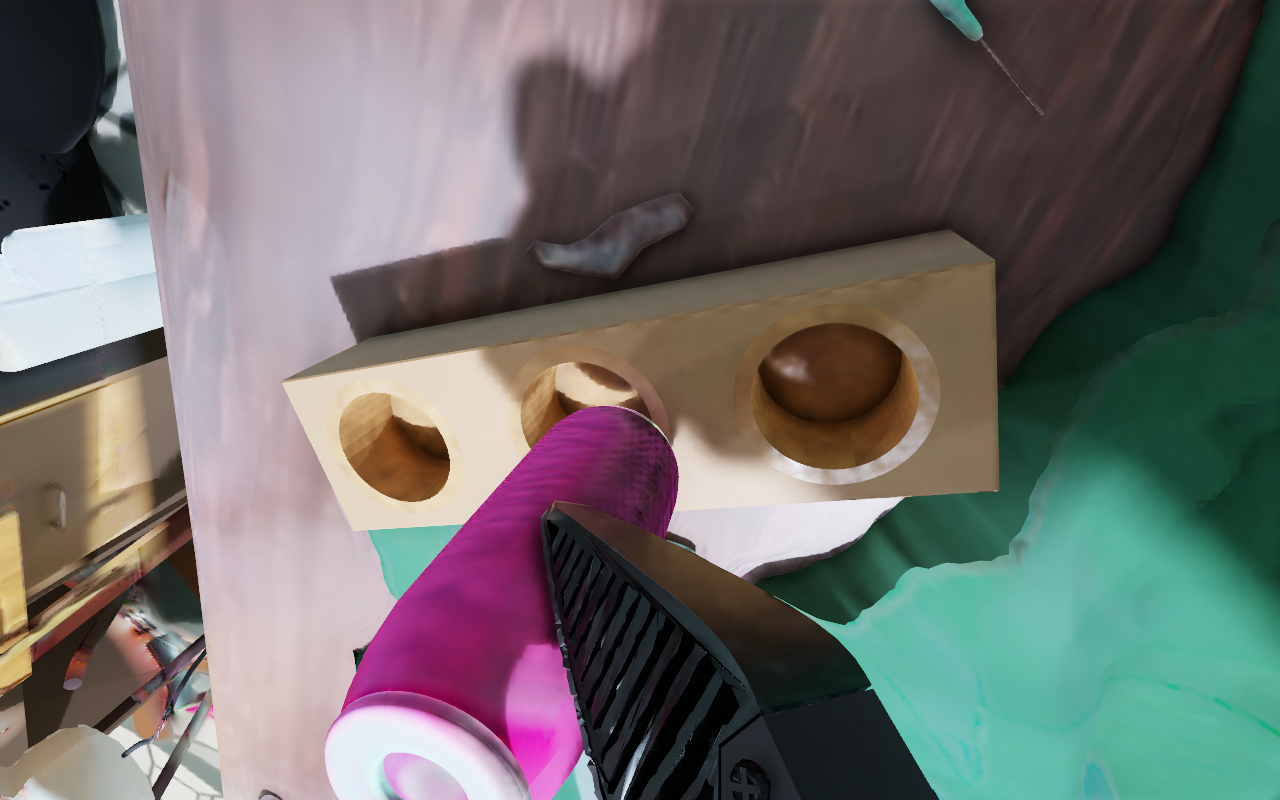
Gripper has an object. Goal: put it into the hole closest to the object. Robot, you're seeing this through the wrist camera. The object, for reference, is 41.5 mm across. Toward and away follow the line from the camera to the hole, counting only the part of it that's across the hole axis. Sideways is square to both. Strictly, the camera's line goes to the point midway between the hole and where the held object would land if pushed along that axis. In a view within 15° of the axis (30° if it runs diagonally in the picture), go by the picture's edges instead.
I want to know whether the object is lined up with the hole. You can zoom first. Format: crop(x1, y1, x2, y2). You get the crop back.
crop(330, 90, 1040, 800)
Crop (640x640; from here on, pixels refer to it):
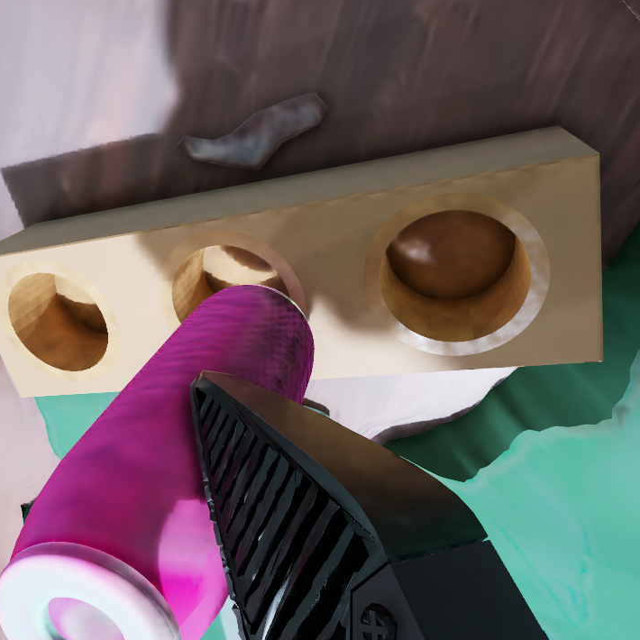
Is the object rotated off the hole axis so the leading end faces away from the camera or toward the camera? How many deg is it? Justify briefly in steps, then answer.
If it were straight, the object would be seen about 34° from end-on
It's seen about 30° from end-on
Its back end leans 34 - 30 = 4° toward the camera, so its leading end points away from the camera
Answer: Away, 4°
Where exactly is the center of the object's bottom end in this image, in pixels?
(256, 335)
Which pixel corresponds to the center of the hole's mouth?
(230, 304)
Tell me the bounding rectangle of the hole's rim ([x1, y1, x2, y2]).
[172, 245, 291, 358]
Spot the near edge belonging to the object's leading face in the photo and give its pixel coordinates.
(285, 293)
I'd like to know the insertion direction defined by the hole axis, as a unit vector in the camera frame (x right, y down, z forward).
[0.24, -0.40, 0.88]
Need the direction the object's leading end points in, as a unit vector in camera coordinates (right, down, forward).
[0.22, -0.34, 0.92]
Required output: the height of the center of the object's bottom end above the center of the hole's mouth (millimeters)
11.4 mm
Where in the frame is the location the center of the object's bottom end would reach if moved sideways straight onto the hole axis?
(219, 319)
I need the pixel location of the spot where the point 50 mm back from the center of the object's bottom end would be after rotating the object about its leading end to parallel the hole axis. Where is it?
(200, 436)
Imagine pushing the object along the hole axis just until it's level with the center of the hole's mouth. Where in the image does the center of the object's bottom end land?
(266, 319)
